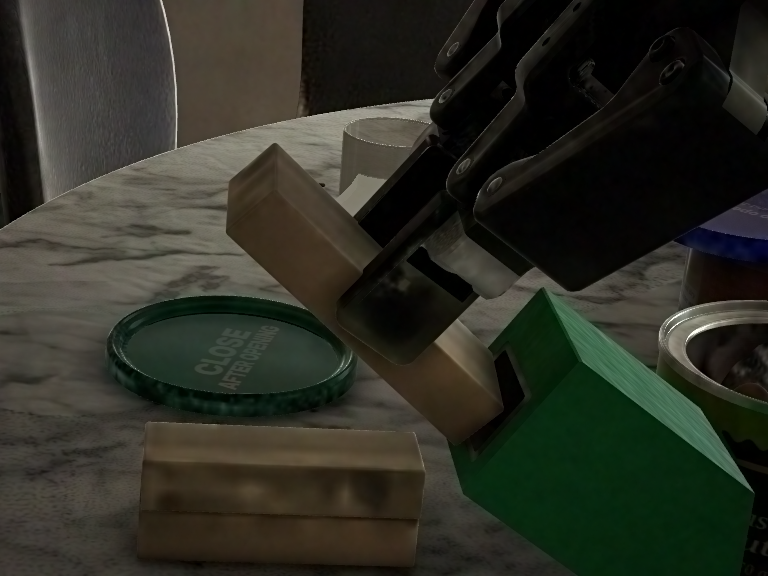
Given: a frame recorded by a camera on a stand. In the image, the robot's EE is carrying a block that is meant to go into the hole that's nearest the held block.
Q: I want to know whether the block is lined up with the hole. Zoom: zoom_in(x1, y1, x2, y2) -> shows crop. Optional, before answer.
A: zoom_in(150, 100, 590, 540)
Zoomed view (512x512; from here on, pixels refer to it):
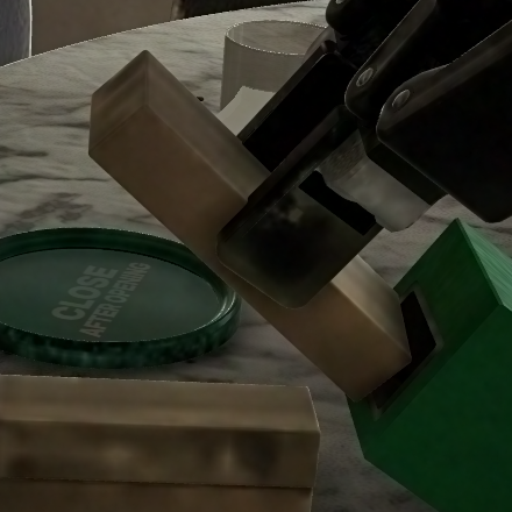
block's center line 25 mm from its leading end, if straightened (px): (282, 278)
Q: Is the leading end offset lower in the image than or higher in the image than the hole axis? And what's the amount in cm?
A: 0.21 cm lower
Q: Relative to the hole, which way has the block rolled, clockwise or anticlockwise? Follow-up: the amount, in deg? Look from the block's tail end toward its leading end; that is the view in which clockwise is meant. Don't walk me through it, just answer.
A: 8 degrees clockwise
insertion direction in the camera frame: [0.77, 0.57, 0.30]
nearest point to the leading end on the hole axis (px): (389, 343)
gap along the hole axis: 0.19 cm
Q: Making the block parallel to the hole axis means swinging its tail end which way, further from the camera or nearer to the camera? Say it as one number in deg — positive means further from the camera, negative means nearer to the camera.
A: 7
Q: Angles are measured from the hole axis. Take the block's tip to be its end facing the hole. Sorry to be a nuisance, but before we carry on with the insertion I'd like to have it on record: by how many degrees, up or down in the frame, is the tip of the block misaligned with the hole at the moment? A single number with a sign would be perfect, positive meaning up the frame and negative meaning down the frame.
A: -6°
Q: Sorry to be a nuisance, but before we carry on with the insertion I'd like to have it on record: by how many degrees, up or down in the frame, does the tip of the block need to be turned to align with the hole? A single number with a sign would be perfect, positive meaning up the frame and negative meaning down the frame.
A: +6°
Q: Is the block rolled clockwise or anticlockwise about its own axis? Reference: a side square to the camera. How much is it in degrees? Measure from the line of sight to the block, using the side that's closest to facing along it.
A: 19 degrees clockwise
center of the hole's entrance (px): (396, 348)
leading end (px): (378, 348)
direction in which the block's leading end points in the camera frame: [0.66, 0.63, 0.40]
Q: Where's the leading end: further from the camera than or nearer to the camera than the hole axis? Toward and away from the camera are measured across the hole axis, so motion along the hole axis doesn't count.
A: further
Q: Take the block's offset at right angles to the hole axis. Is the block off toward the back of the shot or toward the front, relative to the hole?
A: Toward the back
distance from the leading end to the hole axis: 0.35 cm
